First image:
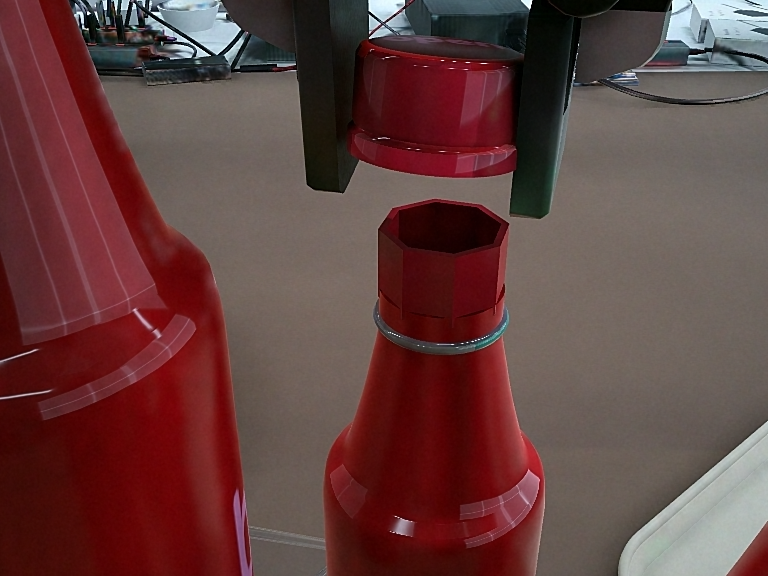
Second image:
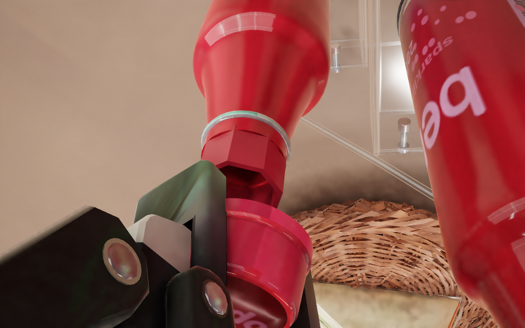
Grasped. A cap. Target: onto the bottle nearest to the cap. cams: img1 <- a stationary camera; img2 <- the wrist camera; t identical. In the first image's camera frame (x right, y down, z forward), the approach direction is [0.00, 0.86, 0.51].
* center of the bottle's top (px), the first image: [444, 226]
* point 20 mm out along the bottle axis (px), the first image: [448, 120]
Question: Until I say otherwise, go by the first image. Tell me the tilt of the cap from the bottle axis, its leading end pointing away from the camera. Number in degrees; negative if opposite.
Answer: -7.9
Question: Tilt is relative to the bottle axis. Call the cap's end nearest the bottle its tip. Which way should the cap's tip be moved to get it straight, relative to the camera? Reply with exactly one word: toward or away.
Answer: away
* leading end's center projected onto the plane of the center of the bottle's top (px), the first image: [430, 240]
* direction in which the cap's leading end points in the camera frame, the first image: [-0.08, 0.92, 0.39]
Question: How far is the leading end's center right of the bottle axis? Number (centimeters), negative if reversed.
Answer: -0.24
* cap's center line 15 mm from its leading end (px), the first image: [443, 61]
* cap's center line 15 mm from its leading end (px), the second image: [233, 296]
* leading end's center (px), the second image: [251, 240]
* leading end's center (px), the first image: [433, 153]
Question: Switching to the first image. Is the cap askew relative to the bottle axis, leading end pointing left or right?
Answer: left
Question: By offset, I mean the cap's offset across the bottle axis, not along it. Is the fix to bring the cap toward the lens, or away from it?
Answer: Away from the lens, 5.9 mm.
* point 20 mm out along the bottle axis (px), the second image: [224, 257]
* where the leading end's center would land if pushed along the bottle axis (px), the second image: [259, 189]
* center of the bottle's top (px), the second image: [237, 194]
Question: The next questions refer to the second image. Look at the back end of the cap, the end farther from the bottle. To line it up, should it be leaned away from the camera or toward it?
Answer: Toward it
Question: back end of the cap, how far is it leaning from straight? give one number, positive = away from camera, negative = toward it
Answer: +4.0°
